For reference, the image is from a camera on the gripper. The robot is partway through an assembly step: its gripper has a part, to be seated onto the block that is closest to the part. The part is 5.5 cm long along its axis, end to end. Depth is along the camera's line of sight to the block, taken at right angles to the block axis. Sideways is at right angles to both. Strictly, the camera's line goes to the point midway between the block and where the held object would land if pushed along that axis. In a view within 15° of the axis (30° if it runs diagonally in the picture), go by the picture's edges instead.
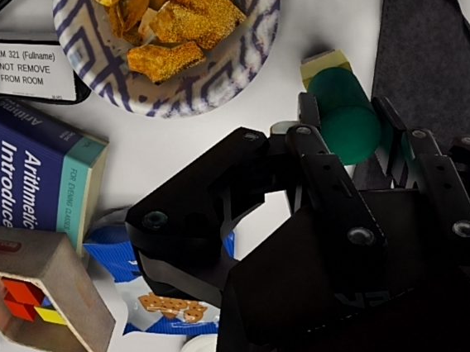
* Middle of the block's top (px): (334, 92)
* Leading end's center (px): (333, 91)
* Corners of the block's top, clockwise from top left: (301, 80), (349, 60), (364, 104), (319, 122)
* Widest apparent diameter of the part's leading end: 54 px
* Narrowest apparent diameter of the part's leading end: 49 px
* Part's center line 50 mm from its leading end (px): (347, 133)
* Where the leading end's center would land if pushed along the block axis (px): (331, 87)
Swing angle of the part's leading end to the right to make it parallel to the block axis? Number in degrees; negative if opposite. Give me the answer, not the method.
-3.8
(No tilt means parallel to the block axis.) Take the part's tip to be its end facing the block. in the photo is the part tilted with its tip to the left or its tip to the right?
right
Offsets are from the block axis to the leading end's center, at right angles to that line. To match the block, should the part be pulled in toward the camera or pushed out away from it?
Pushed out
